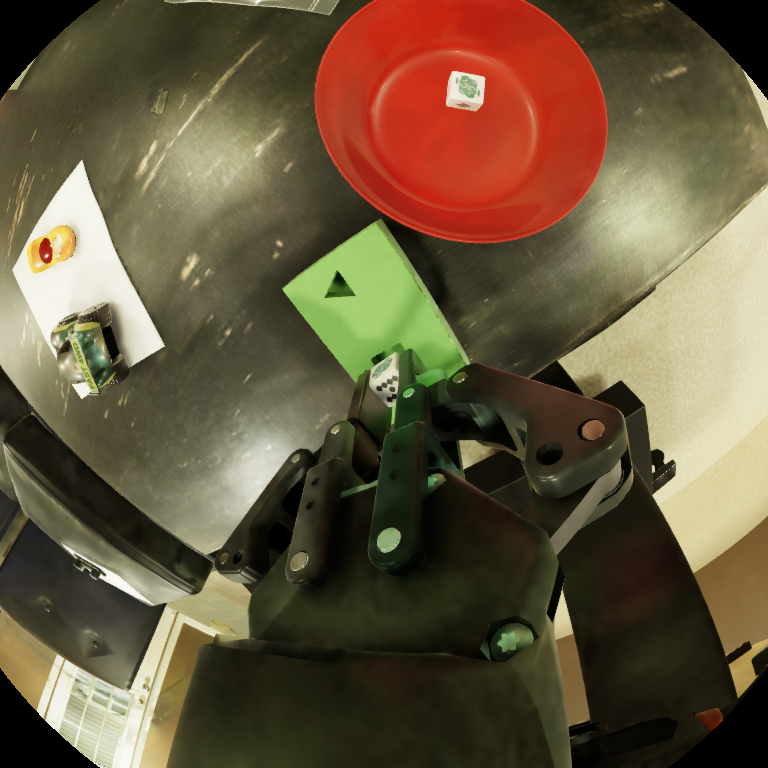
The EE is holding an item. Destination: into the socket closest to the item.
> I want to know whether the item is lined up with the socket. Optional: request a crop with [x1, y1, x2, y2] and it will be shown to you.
[340, 320, 440, 420]
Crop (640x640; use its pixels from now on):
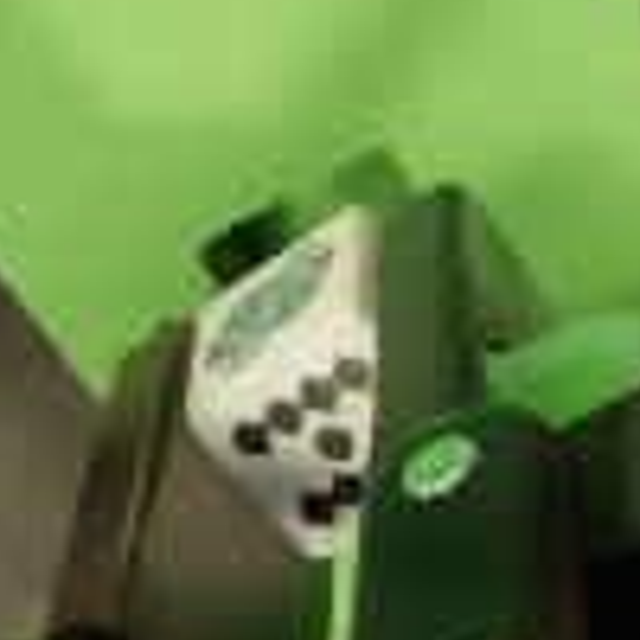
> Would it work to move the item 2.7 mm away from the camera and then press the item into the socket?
No. Roll the item 5.5° clockwise, as seen from its back end. Then make that move, and guide it straight in.
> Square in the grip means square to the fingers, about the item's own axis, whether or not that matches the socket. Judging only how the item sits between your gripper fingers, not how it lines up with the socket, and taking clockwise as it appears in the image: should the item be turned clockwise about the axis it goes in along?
Yes
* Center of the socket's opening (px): (347, 283)
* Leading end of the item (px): (341, 325)
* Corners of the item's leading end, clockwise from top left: (193, 308), (360, 193), (487, 342), (322, 447)
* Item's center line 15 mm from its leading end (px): (336, 433)
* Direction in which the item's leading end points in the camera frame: [0.05, -0.54, 0.84]
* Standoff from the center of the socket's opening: 11.5 mm
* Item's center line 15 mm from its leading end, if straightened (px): (335, 431)
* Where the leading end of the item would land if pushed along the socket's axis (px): (344, 254)
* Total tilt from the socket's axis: 0.6°
